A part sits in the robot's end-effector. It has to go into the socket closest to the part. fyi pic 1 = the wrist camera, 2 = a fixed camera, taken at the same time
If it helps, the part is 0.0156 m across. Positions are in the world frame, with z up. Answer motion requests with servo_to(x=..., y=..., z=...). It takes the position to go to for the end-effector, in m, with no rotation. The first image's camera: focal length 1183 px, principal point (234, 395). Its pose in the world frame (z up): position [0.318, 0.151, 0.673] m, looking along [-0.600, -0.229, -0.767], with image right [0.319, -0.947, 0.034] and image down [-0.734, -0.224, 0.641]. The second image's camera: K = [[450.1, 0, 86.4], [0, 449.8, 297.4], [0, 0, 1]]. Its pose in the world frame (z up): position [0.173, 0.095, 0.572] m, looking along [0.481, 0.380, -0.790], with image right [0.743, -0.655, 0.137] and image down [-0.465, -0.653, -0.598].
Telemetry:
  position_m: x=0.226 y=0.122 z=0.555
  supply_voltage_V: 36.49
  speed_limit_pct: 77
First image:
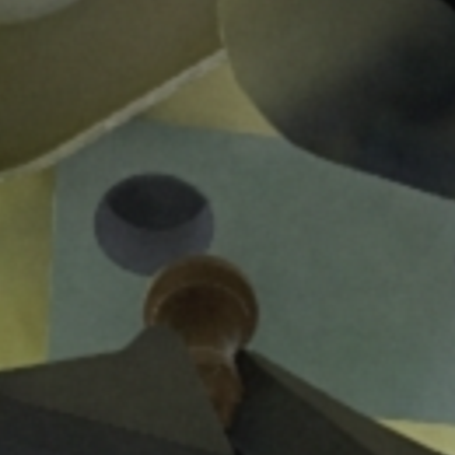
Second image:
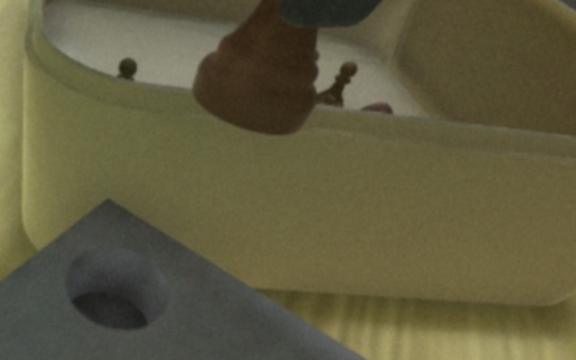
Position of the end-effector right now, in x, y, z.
x=0.226 y=0.122 z=0.555
